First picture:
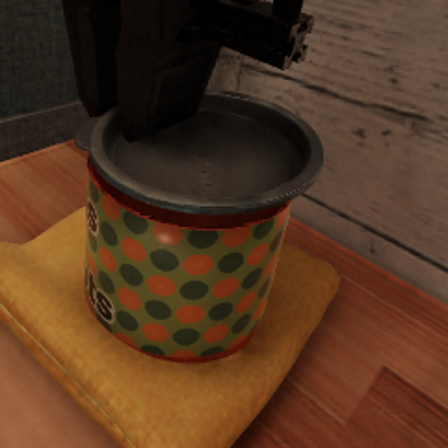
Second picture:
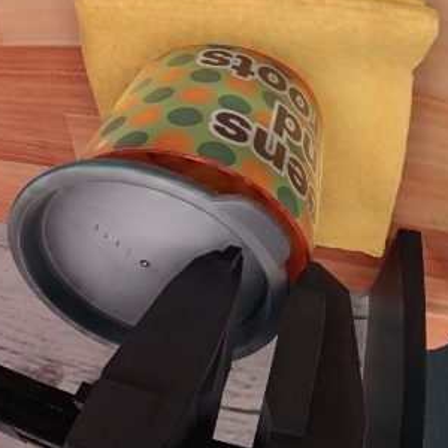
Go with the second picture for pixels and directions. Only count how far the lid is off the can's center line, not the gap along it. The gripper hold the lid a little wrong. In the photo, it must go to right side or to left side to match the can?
Right side

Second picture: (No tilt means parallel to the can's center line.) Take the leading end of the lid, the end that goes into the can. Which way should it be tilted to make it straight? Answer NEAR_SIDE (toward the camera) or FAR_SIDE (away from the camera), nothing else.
NEAR_SIDE

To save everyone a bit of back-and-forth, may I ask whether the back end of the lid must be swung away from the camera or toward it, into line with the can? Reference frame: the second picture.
Away
